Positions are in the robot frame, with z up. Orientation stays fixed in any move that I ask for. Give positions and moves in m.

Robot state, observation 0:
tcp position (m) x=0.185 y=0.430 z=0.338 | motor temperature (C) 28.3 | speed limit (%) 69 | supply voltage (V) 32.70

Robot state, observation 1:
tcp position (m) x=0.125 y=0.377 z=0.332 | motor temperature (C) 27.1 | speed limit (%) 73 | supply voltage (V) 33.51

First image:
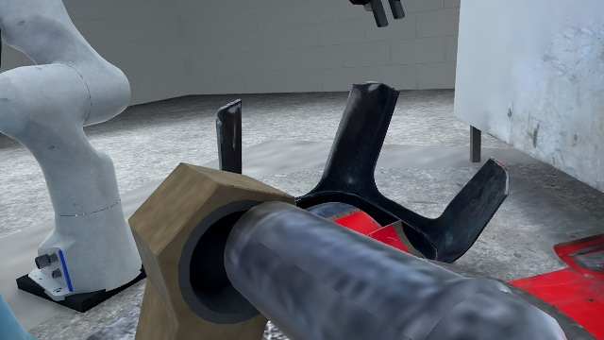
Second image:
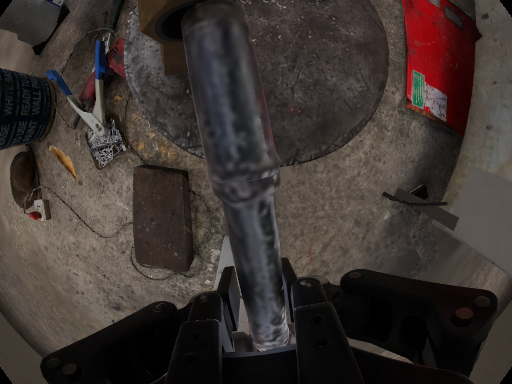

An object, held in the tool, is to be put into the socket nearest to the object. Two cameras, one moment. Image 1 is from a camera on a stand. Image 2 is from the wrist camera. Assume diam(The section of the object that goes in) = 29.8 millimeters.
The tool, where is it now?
x=0.125 y=0.377 z=0.332

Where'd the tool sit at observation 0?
x=0.185 y=0.430 z=0.338
